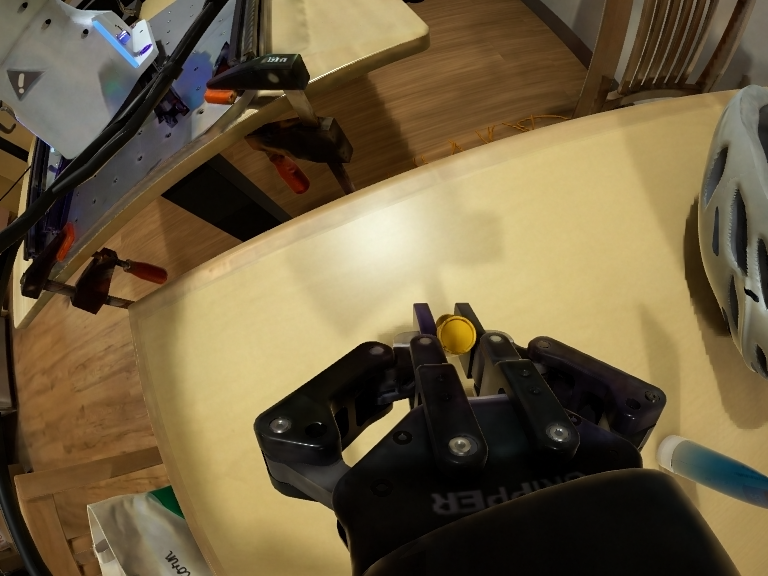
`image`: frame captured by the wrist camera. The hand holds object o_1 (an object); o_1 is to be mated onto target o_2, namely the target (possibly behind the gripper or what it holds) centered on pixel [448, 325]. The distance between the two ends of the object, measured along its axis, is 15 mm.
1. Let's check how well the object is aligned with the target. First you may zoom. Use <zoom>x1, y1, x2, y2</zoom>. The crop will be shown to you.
<zoom>400, 280, 500, 380</zoom>
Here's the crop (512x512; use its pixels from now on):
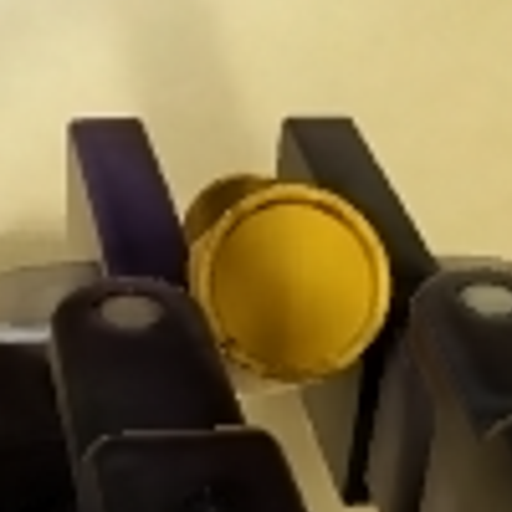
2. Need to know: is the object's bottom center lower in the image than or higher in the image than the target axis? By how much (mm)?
8.3 mm lower
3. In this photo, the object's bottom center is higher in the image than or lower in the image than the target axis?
Lower
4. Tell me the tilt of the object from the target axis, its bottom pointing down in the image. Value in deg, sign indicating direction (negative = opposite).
+6
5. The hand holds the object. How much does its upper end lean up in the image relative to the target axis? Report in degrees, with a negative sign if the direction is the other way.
+6
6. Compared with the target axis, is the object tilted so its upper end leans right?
Yes
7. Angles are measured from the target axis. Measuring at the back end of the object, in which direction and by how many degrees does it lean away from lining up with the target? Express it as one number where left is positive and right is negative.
-9°
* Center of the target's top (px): (250, 231)
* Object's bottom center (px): (257, 306)
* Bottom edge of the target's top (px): (251, 286)
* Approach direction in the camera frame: [0.16, 0.17, 0.97]
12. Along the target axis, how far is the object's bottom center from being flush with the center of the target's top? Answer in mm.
Can't tell exactly when looking along the axis: about 21 to 40 mm. A look from the side would help.
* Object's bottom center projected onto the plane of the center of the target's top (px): (246, 310)
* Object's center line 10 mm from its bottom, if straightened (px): (261, 304)
